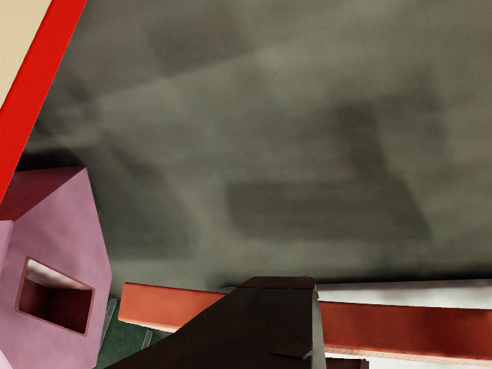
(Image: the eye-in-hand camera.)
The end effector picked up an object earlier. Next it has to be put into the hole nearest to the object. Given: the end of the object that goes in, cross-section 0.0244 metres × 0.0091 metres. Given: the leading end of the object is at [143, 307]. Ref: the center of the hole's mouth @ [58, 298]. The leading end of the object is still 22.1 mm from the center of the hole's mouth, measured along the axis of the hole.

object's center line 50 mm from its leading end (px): [358, 328]
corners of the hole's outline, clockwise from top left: [29, 258], [93, 289], [84, 335], [17, 309]
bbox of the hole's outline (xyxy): [17, 258, 93, 335]
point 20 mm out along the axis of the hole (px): [126, 300]
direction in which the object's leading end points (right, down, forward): [-0.90, 0.01, 0.44]
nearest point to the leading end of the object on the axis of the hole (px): [134, 300]
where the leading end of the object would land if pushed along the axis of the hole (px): [68, 305]
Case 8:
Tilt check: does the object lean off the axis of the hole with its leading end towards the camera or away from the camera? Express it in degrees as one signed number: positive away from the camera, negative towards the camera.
-2
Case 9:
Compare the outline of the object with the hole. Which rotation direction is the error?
Counterclockwise
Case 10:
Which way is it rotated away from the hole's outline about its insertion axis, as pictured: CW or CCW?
CCW
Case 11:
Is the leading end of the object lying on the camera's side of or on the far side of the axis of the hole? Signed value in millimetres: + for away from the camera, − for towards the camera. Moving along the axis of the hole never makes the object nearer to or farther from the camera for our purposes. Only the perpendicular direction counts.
4.4
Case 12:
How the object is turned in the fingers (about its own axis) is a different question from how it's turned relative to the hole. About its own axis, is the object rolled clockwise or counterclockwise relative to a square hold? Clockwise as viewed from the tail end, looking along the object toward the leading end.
counterclockwise
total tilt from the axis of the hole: 4 degrees
